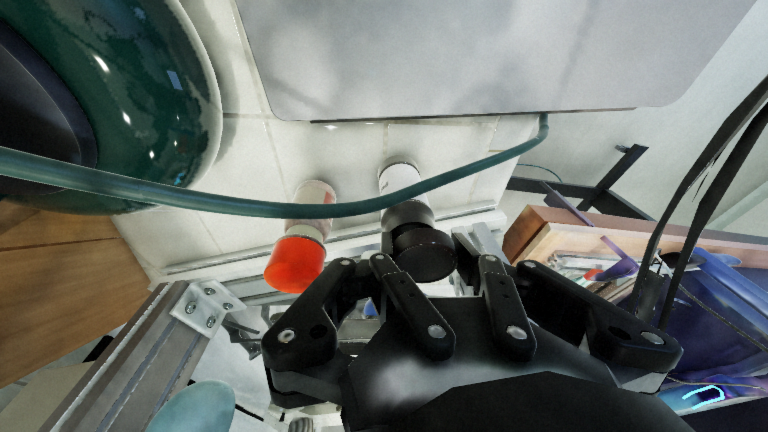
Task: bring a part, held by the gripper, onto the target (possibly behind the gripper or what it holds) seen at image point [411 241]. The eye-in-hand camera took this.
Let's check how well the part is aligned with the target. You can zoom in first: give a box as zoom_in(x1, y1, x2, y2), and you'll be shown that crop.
zoom_in(380, 190, 500, 310)
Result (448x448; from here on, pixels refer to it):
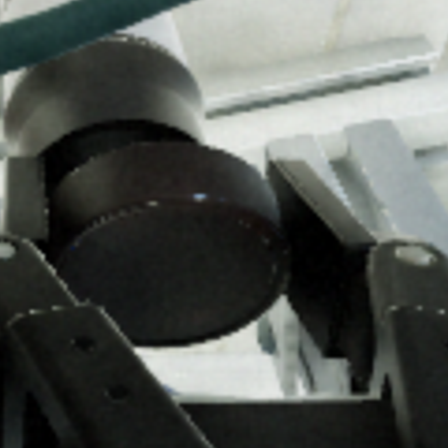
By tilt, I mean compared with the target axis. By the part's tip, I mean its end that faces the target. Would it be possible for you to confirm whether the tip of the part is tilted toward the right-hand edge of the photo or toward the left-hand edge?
It is tilted toward the right-hand edge.
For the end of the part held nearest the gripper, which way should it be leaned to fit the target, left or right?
right
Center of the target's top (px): [117, 193]
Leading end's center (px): [157, 223]
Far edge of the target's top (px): [132, 253]
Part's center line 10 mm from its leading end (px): [164, 265]
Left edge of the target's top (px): [20, 213]
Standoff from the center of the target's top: 9 mm
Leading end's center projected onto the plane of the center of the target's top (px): [149, 188]
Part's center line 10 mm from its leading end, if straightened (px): [168, 265]
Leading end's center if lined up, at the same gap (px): [124, 228]
